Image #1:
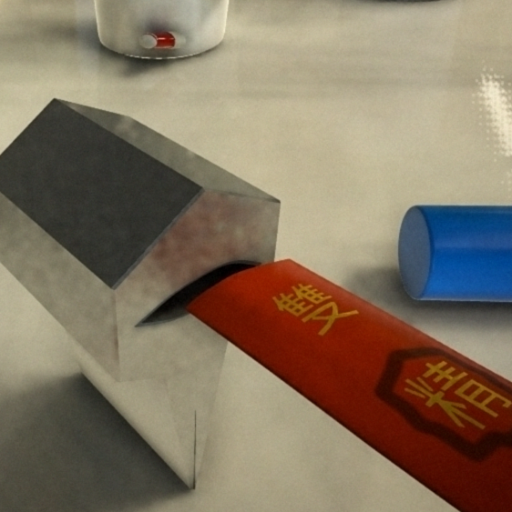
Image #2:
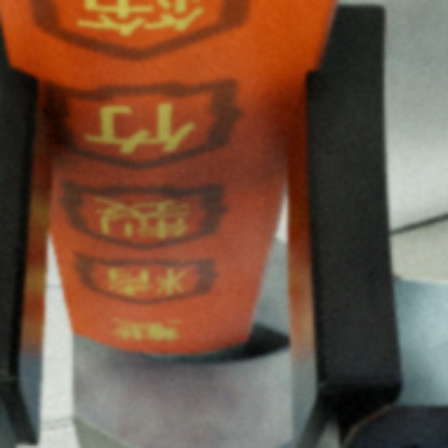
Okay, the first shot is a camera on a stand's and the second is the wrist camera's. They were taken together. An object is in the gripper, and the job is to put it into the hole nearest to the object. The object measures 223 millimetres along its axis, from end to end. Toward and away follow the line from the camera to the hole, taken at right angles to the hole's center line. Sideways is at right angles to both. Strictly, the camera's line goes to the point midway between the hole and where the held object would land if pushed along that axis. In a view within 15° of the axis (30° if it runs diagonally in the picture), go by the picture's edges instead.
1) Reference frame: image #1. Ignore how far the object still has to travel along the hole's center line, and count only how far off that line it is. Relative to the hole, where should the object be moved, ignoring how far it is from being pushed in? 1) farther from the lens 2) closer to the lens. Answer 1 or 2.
2
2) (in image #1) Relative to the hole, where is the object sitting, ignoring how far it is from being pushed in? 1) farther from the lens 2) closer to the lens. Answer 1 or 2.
1
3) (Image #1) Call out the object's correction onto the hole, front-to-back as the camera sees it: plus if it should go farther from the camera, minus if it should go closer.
-4.0 mm
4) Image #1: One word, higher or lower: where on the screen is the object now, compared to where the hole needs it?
higher
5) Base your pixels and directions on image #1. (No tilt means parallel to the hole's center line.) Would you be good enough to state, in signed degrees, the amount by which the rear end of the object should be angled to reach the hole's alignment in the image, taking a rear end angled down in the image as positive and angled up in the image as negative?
+2°
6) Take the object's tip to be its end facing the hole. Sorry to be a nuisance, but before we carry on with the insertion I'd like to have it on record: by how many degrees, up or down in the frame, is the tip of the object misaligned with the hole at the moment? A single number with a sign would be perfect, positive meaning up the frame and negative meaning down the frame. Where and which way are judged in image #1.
-2°
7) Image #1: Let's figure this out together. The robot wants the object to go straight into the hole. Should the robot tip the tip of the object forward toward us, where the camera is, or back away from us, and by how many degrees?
Forward toward us, 3 degrees.
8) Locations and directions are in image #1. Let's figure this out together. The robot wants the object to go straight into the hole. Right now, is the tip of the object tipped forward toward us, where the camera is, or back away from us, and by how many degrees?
Back away from us, 3 degrees.
